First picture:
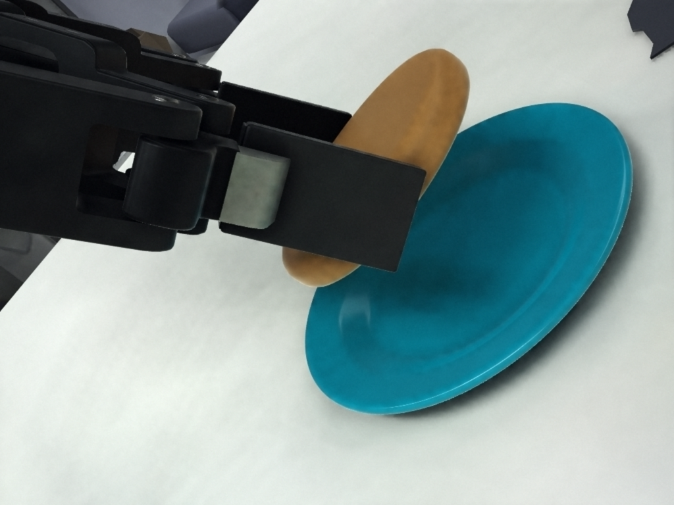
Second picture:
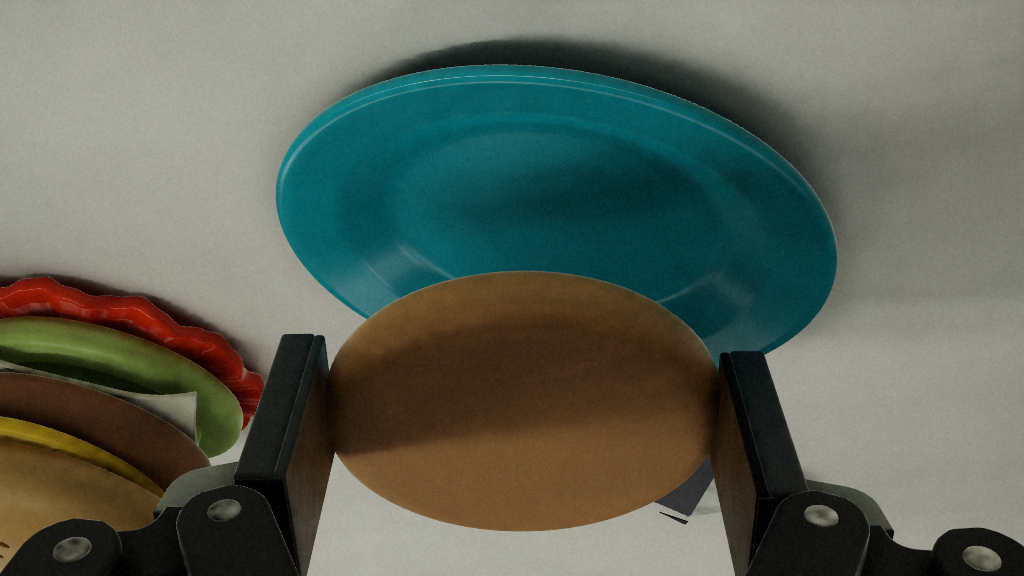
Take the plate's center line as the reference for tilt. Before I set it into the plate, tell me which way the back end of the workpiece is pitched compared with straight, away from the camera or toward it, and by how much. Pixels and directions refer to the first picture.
Away from the camera by 9°

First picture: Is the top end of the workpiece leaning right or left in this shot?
Left.
